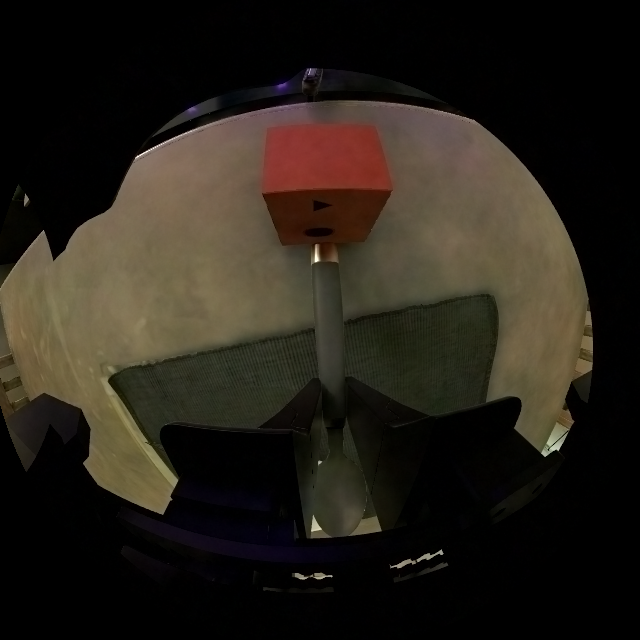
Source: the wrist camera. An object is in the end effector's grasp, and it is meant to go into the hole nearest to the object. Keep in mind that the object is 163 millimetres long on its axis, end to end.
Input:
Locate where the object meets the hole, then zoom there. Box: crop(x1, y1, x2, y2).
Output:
crop(250, 200, 380, 330)
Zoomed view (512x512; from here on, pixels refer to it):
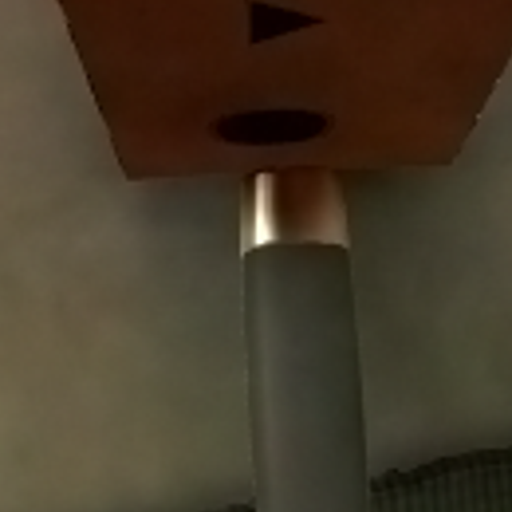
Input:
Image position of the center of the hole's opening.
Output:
(271, 128)
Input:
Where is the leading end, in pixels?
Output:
(290, 179)
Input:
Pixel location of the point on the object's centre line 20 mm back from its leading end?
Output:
(299, 308)
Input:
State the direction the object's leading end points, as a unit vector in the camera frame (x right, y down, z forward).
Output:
[-0.05, -0.98, 0.20]
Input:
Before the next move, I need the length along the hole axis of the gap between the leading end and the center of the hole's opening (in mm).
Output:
10 mm
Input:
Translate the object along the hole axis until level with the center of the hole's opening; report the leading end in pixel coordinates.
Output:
(285, 115)
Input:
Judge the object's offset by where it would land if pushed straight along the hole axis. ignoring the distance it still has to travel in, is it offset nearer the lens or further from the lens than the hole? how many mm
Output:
nearer the lens, 4 mm
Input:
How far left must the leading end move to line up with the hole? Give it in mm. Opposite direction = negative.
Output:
2
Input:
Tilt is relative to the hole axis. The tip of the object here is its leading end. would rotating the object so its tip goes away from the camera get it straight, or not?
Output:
no
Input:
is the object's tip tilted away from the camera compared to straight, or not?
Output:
yes
